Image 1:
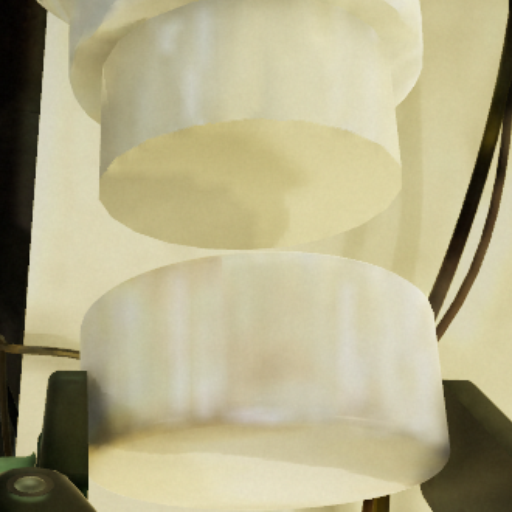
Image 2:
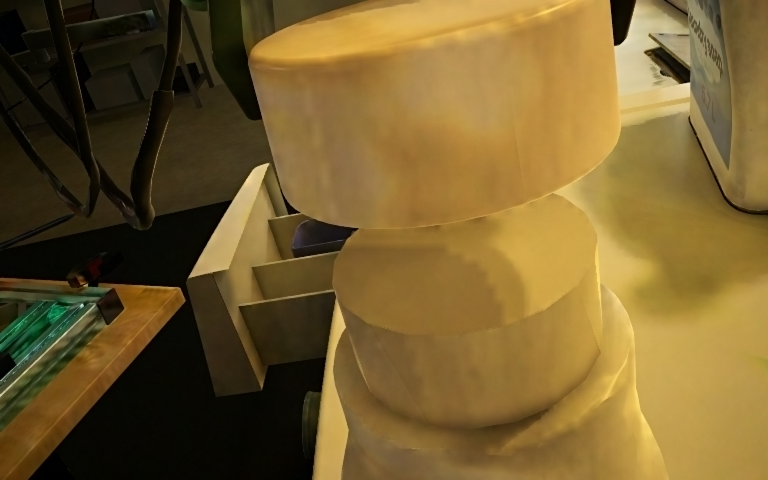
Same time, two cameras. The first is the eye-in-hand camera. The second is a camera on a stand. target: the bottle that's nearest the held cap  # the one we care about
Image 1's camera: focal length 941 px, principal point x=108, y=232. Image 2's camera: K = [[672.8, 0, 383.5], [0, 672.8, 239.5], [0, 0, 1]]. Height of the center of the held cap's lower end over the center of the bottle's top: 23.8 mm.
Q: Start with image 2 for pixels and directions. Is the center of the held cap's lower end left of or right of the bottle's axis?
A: right
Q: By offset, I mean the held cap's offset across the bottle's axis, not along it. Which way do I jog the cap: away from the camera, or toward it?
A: away
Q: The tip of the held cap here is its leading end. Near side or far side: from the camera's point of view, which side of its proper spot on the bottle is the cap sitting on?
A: Near side
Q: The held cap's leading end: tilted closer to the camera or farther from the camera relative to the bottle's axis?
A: closer
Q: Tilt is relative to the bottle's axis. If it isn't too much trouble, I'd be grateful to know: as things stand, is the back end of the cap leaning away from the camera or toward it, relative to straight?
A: Away
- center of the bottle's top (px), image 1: x=247, y=194
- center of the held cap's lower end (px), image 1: x=252, y=325
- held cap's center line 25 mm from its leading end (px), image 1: x=260, y=464
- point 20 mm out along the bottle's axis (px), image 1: x=251, y=296
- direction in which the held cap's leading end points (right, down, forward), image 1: [0.01, -0.88, 0.47]
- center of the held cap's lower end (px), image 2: x=446, y=154
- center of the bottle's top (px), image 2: x=459, y=247
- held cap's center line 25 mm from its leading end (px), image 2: x=420, y=17
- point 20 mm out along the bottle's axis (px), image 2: x=443, y=162
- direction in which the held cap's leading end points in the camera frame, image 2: [0.21, 0.87, 0.44]
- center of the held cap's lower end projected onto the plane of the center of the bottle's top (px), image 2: x=465, y=258
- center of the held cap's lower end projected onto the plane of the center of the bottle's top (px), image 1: x=247, y=205
